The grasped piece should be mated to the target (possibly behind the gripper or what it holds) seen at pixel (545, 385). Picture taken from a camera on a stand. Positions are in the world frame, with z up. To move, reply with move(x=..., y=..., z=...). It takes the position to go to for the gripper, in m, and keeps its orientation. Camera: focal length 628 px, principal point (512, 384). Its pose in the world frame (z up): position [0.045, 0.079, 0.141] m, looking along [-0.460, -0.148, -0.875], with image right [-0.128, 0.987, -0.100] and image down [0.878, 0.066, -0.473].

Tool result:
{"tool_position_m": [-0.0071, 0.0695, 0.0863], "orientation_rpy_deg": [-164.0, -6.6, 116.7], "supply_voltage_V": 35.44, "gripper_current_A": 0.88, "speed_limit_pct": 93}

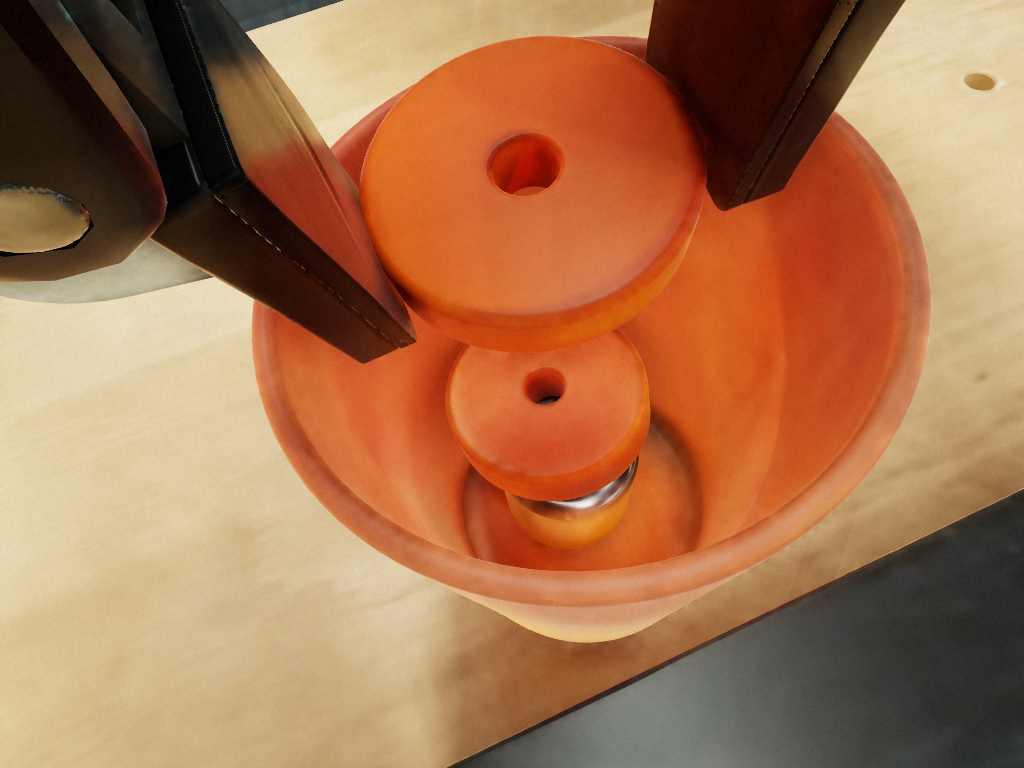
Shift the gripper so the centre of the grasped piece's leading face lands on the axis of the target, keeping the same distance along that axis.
move(x=-0.0073, y=0.0686, z=0.0863)

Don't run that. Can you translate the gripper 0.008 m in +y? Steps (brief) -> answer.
Now at [-0.0071, 0.0695, 0.0863]
Move by [0.0000, 0.0080, 0.0000]
x: -0.0071 + 0.0000 = -0.0071
y: 0.0695 + 0.0080 = 0.0775
z: 0.0863 + 0.0000 = 0.0863
=> move(x=-0.0071, y=0.0775, z=0.0863)
